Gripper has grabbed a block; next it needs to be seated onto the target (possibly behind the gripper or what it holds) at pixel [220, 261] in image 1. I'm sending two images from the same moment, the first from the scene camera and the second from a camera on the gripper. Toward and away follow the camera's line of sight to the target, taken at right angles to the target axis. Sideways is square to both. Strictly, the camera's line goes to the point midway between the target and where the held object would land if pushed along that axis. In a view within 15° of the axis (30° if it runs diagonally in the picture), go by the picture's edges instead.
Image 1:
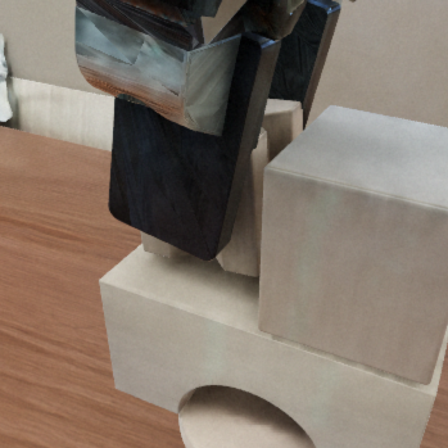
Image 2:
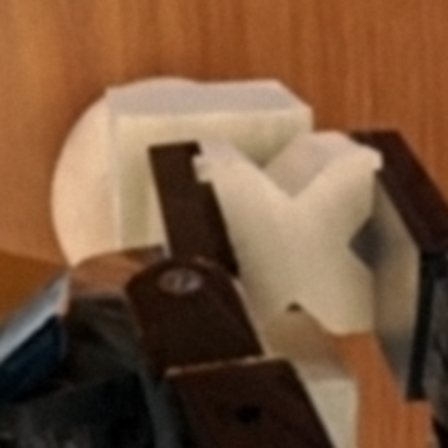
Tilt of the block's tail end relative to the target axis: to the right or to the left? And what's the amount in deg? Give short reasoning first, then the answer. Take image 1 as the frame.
Leading end at (227, 233)
10 mm back along its center line: (224, 188)
If it were straight, that would be at (228, 189)
The difference has a component of 3.9 px to the left
At about 5.3 px/mm, that's 3.9 / 5.3 = 0.7 mm
Its tail end leans asin(0.7 / 10) = 4° that way, so its leading end points to the right
Answer: 4° left

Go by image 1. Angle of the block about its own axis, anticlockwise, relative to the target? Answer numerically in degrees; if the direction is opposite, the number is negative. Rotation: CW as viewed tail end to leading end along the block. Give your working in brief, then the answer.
Across its leading end, its midline runs from (176, 222) to (283, 244)
Matched to the target, that would run from (176, 222) to (283, 244)
So it's rolled about 0°
Answer: 0

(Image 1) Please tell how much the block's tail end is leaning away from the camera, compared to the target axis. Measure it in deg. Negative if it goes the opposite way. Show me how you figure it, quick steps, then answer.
If it were straight, the block would be seen about 56° from end-on
It's seen about 59° from end-on
Its tail end leans 59 - 56 = 3° further from the camera, so its leading end points nearer to the camera
Answer: 3

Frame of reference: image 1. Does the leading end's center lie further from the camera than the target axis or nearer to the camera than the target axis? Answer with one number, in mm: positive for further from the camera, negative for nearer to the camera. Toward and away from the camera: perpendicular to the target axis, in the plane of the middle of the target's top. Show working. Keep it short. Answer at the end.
Image 1: leading end at (227, 233), target at (220, 261)
Image 2: leading end at (261, 216), target at (217, 225)
Let g be the gap along the axis, d the offset away from image 1's camera, and s the offset to the right in image 1
s ≈ 1.4 mm
In image 1 it looks 5.7 mm out along the axis: 0.8 g + 0.6 d - 0.01 s = 5.7
In image 2 it looks 6.5 mm across the axis (right is positive): 0.99 d + 0.11 s = 6.5
Solving: g = 2.3 mm, d = 6.4 mm
Answer: 6.4

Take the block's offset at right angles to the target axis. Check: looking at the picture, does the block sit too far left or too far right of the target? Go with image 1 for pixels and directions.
Too far right
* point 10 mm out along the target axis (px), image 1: (220, 217)
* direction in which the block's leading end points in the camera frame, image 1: [0.01, 0.86, 0.51]
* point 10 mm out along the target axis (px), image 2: (225, 245)
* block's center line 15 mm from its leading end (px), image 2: (279, 236)
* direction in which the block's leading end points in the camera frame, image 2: [-0.01, 0.00, 1.00]
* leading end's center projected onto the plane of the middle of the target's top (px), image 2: (259, 212)
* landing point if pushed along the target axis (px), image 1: (227, 242)
